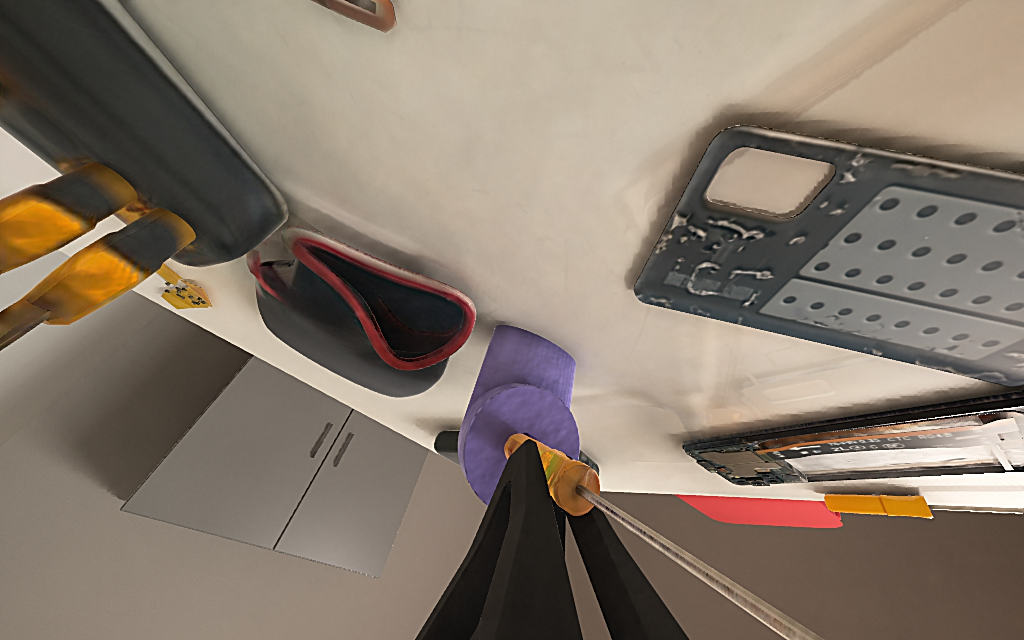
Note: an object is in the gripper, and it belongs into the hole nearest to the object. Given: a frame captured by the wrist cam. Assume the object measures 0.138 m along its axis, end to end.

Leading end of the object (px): [516, 447]
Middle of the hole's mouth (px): [525, 448]
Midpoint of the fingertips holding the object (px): [540, 455]
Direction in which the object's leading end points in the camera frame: [-0.32, 0.13, 0.94]
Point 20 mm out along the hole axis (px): [543, 461]
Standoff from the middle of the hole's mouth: 1 mm
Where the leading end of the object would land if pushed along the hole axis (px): [515, 446]

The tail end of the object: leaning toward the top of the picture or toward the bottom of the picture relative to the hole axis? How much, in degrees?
Up, 1 deg

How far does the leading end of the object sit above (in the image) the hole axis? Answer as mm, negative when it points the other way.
1

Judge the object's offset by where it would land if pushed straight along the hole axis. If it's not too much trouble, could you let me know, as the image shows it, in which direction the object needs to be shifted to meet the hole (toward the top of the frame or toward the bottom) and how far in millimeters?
Toward the bottom of the frame, 1 mm
